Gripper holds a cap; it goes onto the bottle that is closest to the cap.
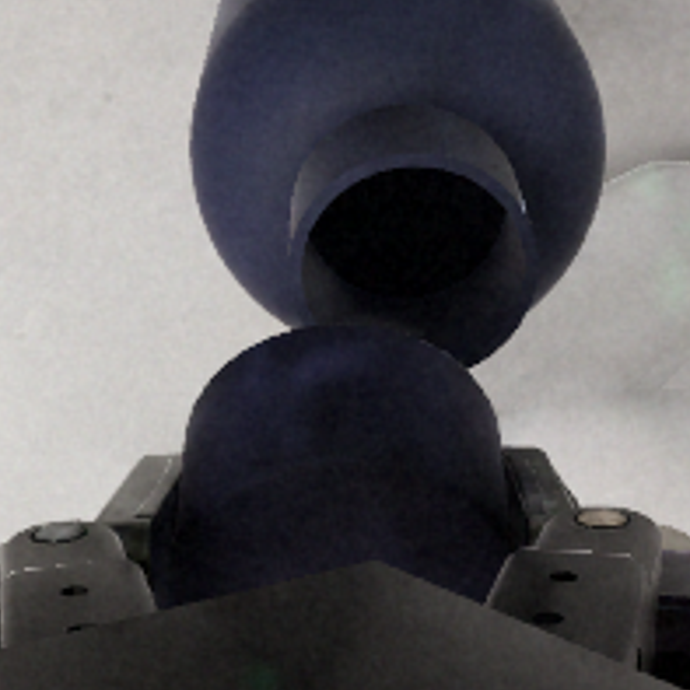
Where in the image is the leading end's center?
(343, 448)
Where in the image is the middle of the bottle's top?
(413, 273)
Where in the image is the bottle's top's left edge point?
(286, 282)
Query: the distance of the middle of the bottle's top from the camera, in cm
20.1 cm
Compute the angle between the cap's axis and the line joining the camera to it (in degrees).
40°
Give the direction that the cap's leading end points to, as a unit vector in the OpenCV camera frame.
[-0.03, -0.64, 0.77]
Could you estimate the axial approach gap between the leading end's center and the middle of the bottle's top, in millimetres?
25 mm
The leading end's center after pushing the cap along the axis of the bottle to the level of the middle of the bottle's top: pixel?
(341, 361)
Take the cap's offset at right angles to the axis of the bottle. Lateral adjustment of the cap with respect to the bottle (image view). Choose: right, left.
Right
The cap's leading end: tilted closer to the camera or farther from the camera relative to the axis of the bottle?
closer
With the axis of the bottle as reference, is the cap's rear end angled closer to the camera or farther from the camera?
farther
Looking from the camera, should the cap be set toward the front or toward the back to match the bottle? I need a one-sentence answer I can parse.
It should be set toward the front.
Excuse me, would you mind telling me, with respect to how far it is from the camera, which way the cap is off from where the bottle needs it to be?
Too far from the camera
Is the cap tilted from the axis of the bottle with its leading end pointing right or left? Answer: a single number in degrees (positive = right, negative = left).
1
